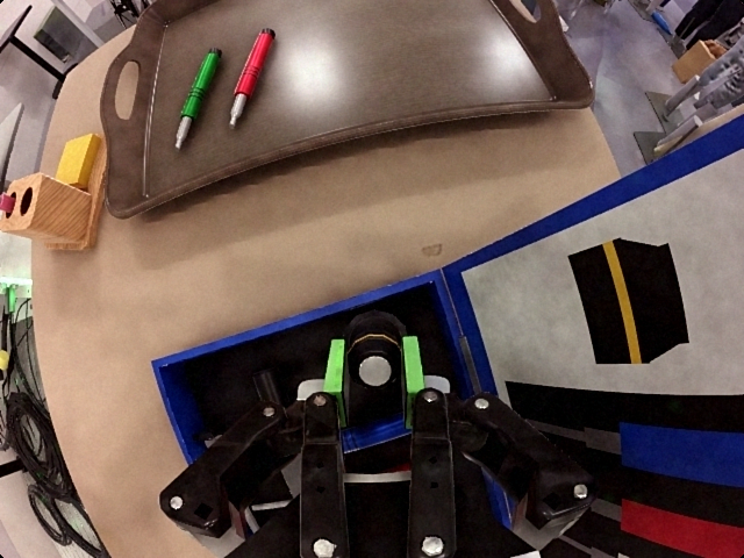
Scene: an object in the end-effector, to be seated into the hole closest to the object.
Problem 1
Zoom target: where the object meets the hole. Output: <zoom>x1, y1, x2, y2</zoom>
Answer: <zoom>300, 290, 420, 410</zoom>
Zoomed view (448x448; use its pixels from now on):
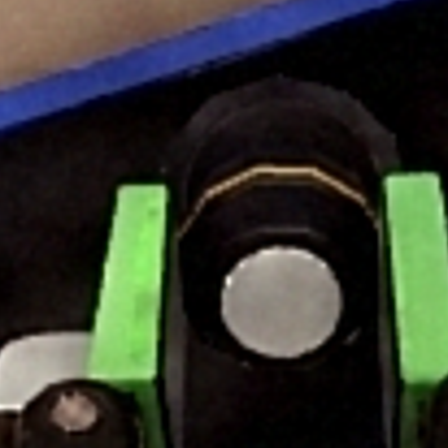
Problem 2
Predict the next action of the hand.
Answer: Swing the object's rear end 12° toward the top of the picture, pivoting on its leading end. Shift the object 4.3 mm toward the top of the picture. Then push it straight in.
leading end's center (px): x=282, y=238
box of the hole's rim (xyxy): [180, 99, 385, 301]
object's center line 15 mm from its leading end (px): x=281, y=275
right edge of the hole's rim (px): x=387, y=201
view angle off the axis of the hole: 6°
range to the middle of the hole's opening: 18.3 cm
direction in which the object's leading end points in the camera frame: [0.01, -0.11, 0.99]
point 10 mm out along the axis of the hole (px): x=281, y=209
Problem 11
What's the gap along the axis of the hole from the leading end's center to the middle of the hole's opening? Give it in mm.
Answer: Hard to tell when looking along the axis: about 6 to 25 mm. A look from the side would help.
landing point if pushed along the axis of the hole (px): x=283, y=229
